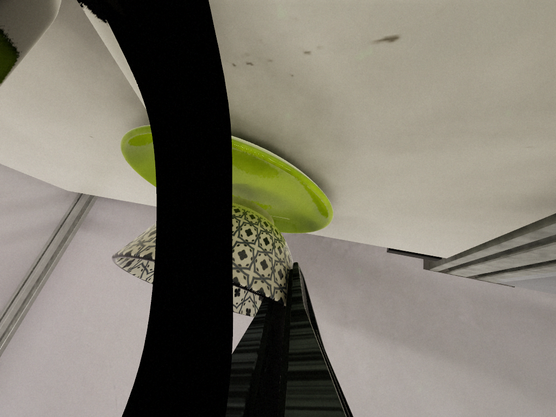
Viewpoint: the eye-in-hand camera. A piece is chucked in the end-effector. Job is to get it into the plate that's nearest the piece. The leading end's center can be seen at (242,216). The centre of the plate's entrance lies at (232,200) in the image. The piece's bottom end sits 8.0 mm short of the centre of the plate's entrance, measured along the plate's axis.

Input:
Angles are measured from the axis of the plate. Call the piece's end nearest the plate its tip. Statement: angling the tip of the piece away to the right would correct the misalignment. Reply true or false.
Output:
false

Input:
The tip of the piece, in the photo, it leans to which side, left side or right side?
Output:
right

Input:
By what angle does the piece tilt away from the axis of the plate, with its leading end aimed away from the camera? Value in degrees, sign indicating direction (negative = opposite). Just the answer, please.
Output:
14

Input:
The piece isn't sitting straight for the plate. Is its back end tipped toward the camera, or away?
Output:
Toward

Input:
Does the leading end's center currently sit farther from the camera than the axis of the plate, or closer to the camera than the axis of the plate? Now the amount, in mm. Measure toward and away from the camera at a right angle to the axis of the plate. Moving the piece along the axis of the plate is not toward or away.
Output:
Unclear from this view: somewhere between 3.0 mm closer and 9.0 mm farther. A closer look or another angle would help.
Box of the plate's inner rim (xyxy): [125, 133, 327, 232]
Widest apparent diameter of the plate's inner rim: 215 px
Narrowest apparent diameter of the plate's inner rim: 69 px
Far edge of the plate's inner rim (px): (228,220)
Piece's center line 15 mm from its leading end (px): (235,232)
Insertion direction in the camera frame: [0.25, -0.91, 0.33]
